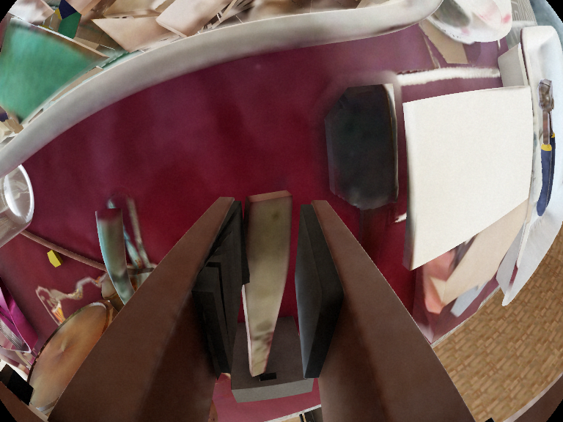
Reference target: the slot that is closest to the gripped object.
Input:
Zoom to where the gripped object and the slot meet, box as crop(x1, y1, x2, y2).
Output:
crop(200, 310, 300, 410)
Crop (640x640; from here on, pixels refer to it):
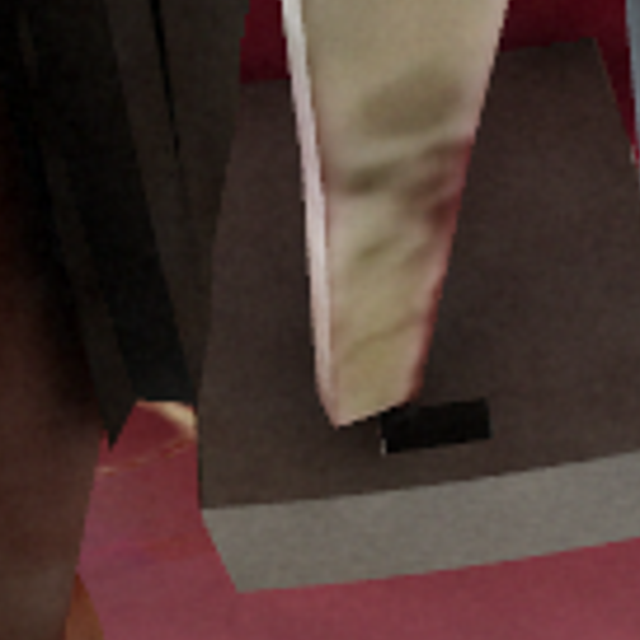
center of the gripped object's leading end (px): (368, 397)
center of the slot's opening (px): (435, 426)
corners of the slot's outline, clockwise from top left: (377, 412), (486, 397), (495, 438), (383, 454)
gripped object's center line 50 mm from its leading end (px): (383, 139)
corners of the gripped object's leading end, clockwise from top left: (318, 396), (402, 367), (419, 397), (334, 428)
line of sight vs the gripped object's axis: 22 degrees
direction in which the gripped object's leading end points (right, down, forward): [-0.10, 0.88, 0.47]
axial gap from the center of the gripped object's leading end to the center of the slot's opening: 4.7 mm
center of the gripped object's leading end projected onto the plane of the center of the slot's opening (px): (373, 419)
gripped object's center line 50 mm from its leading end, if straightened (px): (301, 62)
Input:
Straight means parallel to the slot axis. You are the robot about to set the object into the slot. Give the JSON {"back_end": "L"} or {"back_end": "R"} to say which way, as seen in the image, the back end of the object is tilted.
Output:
{"back_end": "R"}
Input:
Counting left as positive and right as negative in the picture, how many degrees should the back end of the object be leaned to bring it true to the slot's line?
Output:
6°
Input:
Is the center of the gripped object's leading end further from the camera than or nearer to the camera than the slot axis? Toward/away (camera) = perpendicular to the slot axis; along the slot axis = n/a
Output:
further
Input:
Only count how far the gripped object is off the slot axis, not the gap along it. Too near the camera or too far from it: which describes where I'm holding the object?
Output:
Too far from it.
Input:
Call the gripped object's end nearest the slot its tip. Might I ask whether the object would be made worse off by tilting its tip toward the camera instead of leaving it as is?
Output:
No
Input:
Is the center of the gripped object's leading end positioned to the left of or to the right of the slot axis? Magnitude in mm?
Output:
left, 5.7 mm
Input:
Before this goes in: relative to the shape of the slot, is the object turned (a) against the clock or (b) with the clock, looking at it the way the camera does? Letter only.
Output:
a
